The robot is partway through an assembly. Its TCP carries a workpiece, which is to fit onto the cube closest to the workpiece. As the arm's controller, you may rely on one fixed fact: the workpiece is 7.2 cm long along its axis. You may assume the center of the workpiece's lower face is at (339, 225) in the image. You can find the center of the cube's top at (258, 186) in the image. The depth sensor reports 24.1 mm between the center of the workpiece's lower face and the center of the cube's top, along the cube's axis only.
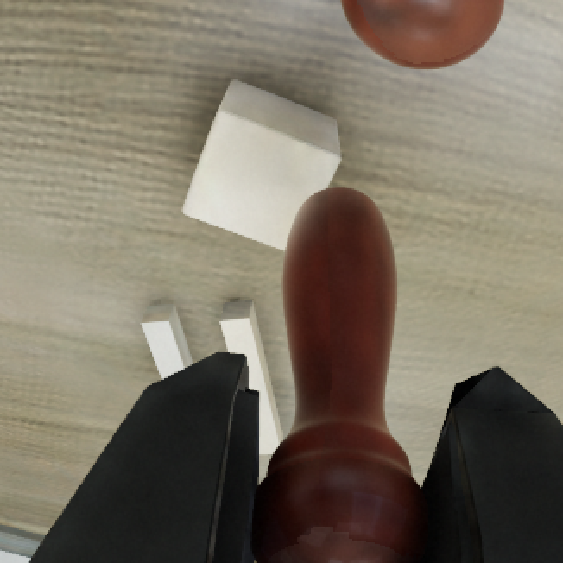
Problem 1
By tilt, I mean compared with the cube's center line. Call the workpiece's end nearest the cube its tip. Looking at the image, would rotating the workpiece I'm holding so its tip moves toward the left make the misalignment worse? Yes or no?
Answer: No
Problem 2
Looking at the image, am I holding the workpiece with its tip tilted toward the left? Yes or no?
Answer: No
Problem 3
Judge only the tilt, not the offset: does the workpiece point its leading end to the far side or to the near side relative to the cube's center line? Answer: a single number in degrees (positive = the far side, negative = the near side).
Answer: 1
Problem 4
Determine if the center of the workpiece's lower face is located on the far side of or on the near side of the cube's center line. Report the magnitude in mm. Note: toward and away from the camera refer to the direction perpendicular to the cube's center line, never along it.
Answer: near side, 4 mm
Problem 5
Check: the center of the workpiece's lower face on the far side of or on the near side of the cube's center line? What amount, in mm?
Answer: near side, 4 mm
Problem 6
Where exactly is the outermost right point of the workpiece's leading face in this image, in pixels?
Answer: (383, 230)
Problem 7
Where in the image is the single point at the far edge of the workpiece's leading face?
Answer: (334, 264)
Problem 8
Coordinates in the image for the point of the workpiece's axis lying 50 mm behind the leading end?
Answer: (339, 424)
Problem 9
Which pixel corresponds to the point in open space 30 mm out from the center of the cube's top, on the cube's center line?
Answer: (243, 255)
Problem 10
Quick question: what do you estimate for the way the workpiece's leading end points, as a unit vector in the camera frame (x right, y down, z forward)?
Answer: [0.07, -0.60, 0.80]
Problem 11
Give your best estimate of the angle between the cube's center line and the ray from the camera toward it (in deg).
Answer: 25°
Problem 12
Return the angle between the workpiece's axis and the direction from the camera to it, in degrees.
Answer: 27°
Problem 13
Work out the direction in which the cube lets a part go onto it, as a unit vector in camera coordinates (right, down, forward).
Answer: [0.05, -0.62, 0.78]
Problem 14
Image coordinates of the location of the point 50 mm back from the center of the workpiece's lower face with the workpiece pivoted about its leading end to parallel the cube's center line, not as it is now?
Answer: (350, 432)
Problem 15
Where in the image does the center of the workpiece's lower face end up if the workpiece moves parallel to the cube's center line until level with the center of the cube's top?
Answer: (335, 175)
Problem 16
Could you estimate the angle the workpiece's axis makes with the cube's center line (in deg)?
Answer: 2°
